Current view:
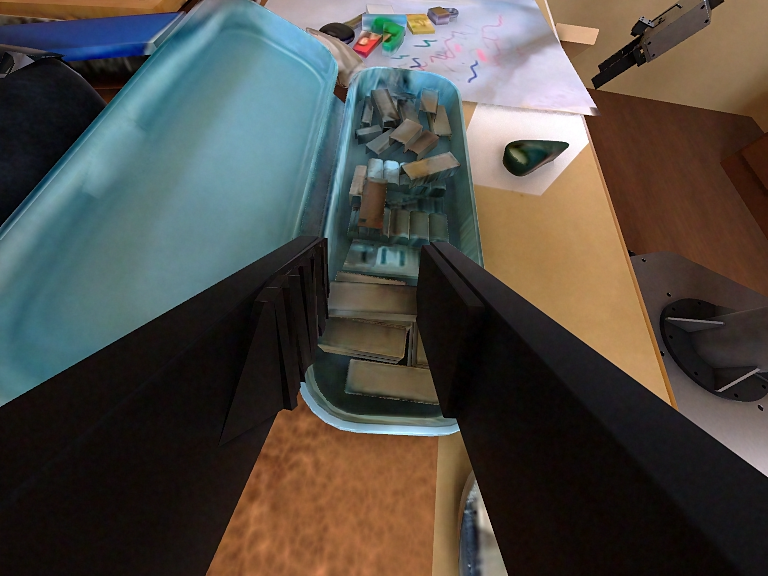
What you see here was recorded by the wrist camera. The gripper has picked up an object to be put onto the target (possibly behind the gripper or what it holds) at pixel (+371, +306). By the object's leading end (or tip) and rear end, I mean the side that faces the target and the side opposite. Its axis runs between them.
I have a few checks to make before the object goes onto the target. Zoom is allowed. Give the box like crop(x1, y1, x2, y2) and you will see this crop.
crop(280, 230, 450, 400)
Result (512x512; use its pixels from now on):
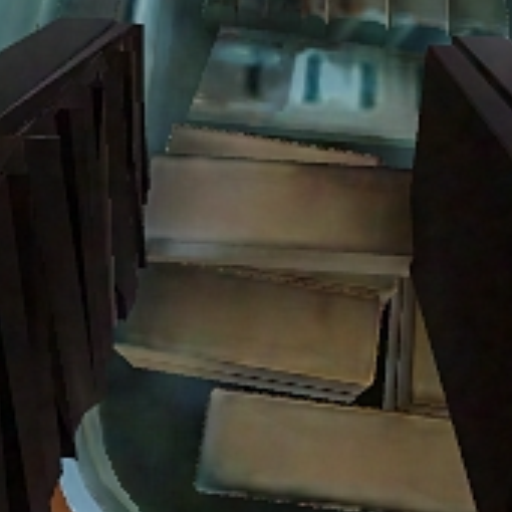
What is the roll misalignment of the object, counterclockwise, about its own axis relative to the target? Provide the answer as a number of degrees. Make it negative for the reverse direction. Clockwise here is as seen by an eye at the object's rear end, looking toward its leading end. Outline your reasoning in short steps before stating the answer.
Across its leading end, its midline runs from (152, 216) to (407, 232)
Matched to the target, that would run from (155, 205) to (407, 244)
So it's rolled about 6° counterclockwise
Final answer: 6
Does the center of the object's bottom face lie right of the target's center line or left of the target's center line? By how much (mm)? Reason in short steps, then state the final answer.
Leading end at (280, 224), target at (276, 230)
Gap along the axis ≈ 1.3 mm
Pushed straight on, it lands at (280, 228)
Its miss has a component of 3.1 px right
Scale that way ≈ 7.65 px/mm
Offset = 3.1 / 7.65 = 0.4 mm
Final answer: 0.4 mm right
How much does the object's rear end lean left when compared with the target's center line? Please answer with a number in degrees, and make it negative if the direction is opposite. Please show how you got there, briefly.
Leading end at (280, 224)
10 mm back along its center line: (281, 188)
If it were straight, that would be at (283, 196)
The difference has a component of 2.1 px left
At about 8.59 px/mm, that's 2.1 / 8.59 = 0.2 mm
Its rear end leans asin(0.2 / 10) = 1° that way, so its leading end points right
Final answer: 1
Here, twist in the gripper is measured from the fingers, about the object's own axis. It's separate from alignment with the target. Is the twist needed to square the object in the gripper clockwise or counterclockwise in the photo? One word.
counterclockwise
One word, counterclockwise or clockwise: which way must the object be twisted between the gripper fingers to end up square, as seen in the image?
counterclockwise
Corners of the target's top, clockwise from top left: (161, 169), (406, 210), (397, 295), (140, 252)
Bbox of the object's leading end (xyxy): [145, 175, 408, 276]
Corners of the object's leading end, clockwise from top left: (159, 175), (406, 191), (408, 276), (145, 260)
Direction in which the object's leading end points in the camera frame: [-0.06, 0.48, 0.87]
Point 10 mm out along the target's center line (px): (279, 203)
